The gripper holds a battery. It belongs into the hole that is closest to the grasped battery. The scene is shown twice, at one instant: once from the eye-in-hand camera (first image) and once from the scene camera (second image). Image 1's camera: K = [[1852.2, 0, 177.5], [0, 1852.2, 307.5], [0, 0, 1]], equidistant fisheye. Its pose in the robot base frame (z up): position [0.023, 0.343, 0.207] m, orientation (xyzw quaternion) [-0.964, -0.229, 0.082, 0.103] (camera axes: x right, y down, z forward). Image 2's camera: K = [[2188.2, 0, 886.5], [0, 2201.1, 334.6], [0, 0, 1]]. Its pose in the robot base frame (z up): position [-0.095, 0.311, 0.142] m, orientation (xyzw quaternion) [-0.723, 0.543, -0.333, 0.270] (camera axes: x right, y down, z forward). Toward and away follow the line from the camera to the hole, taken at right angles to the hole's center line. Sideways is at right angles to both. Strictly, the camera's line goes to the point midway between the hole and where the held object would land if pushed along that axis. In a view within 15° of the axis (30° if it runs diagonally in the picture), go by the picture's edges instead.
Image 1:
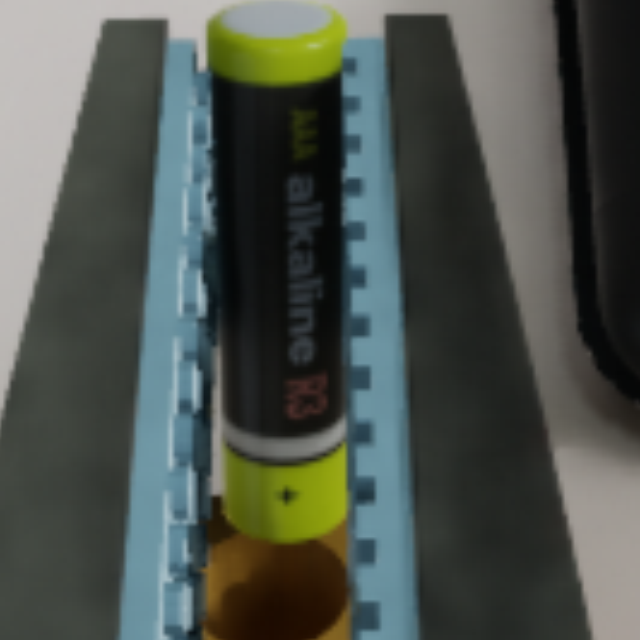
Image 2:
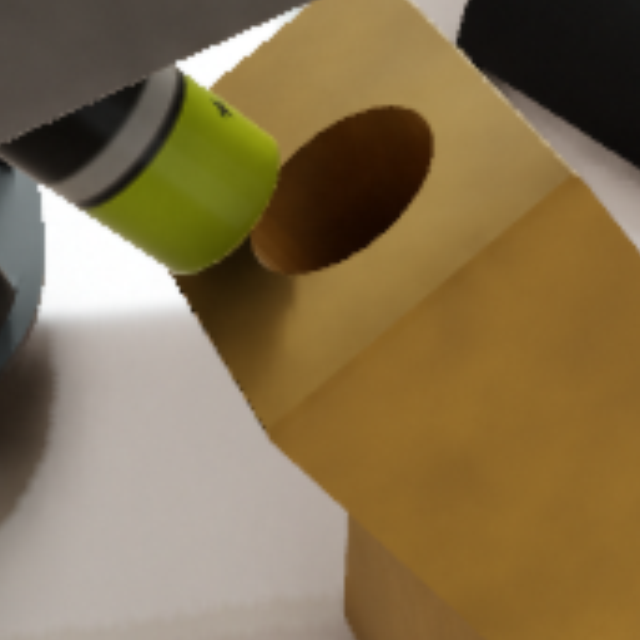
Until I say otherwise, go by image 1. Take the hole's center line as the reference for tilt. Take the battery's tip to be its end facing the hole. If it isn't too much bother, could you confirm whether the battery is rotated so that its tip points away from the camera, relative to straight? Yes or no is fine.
No
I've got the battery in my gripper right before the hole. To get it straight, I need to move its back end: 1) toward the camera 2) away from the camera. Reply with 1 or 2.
1
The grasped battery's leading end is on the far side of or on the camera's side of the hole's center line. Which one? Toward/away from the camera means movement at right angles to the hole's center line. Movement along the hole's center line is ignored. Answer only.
far side
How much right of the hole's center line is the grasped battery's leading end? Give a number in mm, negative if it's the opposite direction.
2
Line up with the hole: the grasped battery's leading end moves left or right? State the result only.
left
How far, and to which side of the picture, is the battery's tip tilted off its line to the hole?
2° to the left
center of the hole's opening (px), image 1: (268, 588)
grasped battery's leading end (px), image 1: (286, 520)
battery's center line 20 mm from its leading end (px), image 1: (282, 311)
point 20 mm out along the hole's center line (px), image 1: (255, 409)
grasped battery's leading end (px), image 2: (239, 217)
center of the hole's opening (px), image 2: (341, 188)
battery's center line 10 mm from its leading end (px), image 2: (111, 126)
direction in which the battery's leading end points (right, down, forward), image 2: [0.57, 0.50, 0.65]
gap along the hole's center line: 1 mm
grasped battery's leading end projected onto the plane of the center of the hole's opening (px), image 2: (249, 227)
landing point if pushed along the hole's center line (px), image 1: (286, 529)
